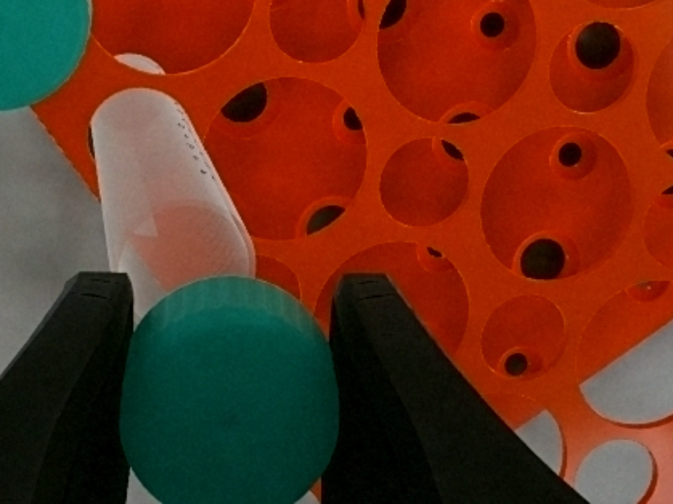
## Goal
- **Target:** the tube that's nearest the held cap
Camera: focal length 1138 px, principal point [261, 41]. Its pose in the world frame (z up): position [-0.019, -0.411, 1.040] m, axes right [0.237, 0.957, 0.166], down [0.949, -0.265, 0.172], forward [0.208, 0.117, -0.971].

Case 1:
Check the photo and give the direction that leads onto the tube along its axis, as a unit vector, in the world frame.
[0.00, 0.00, -1.00]
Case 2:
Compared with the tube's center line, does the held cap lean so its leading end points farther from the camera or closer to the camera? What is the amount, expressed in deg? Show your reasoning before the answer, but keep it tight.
Leading end at [228, 380]
10 mm back along its center line: [229, 417]
If it were straight, that would be at [243, 430]
The difference has a component of 15.7 px closer to the camera
At about 10.04 px/mm, that's 15.7 / 10.04 = 1.6 mm
Its back end leans asin(1.6 / 10) = 9° that way, so its leading end points farther from the camera
Final answer: Farther, 9°
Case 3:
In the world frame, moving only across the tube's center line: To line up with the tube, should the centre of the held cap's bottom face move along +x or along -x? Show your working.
Move right ≈ -1.2 mm, along [-0.01, 1.00, 0.00]
Move farther from the camera ≈ -4.4 mm, along [1.00, 0.01, 0.00]
x: -1.2 × -0.01 + -4.4 × 1.0 = -4.4 mm
Final answer: -x
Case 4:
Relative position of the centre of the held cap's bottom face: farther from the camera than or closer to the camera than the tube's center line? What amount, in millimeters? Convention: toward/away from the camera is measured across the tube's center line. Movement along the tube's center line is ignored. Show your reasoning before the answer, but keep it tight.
Leading end at [228, 380], tube at [184, 269]
Gap along the axis ≈ 20.1 mm
Pushed straight on, it lands at [204, 300]
Its miss has a component of 35.9 px farther from the camera
Scale that way ≈ 8.08 px/mm
Offset = 35.9 / 8.08 = 4.4 mm
Final answer: Farther, 4.4 mm
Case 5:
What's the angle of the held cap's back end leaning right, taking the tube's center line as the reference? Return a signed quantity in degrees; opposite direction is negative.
-5
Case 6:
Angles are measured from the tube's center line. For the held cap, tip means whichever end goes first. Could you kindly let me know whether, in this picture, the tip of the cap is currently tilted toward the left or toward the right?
The tip is tilted toward the right.
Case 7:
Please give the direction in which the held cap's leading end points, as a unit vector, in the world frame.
[0.16, 0.09, -0.98]
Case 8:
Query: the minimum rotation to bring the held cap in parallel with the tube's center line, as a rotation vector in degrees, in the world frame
[-5, 9, 0]
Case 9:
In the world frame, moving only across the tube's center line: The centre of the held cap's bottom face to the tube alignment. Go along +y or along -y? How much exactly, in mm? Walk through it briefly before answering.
Move right ≈ -1.2 mm, along [-0.01, 1.00, 0.00]
Move farther from the camera ≈ -4.4 mm, along [1.00, 0.01, 0.00]
y: -1.2 × 1.0 + -4.4 × 0.01 = -1.2 mm
Final answer: -y, 1.2 mm
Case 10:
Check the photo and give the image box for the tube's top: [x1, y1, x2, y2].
[111, 198, 256, 338]
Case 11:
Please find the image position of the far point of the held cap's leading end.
[255, 481]
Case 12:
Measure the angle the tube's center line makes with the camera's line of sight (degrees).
22°
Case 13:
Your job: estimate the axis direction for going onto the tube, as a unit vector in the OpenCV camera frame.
[-0.17, -0.17, 0.97]
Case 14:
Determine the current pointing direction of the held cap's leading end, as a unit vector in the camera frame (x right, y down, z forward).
[-0.04, -0.04, 1.00]
